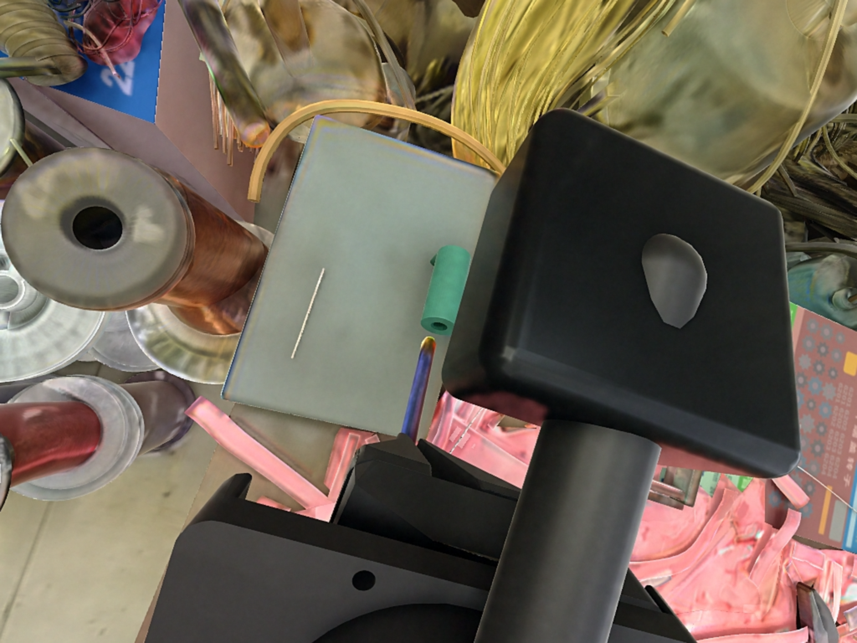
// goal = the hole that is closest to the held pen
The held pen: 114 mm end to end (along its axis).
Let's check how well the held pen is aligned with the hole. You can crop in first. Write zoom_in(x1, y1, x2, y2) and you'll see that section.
zoom_in(390, 310, 490, 410)
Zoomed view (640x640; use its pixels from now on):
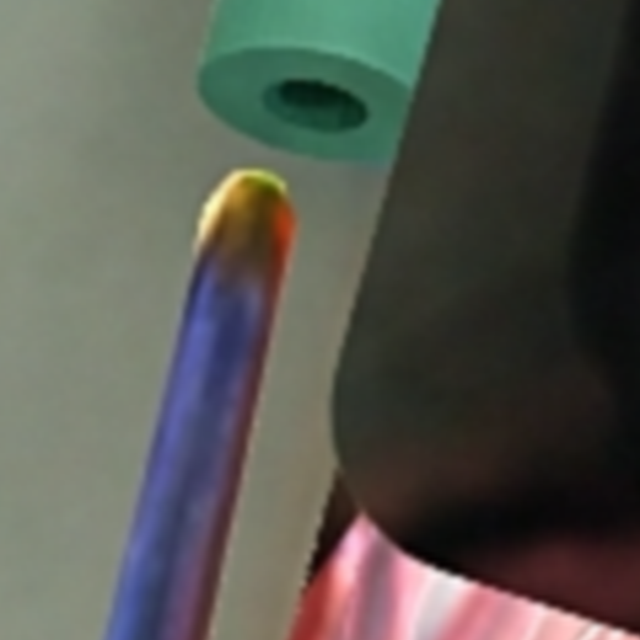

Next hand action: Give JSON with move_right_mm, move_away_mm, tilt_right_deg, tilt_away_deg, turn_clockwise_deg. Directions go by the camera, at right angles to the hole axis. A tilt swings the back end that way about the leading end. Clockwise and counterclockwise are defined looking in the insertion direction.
{"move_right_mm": 3.6, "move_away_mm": -3.8, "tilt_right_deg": 0, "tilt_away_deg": 8, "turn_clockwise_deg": 0}

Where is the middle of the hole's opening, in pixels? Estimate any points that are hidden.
[314, 106]

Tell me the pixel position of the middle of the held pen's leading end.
[257, 186]

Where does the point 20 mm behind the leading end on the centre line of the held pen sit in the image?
[215, 374]

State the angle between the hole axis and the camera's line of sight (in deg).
63.6

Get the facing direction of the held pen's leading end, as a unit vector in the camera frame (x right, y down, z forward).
[0.19, -0.80, 0.57]

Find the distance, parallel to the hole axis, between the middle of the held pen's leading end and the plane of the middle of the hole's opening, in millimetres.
7.5 mm

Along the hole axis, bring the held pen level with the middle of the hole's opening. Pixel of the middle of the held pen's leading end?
[273, 115]
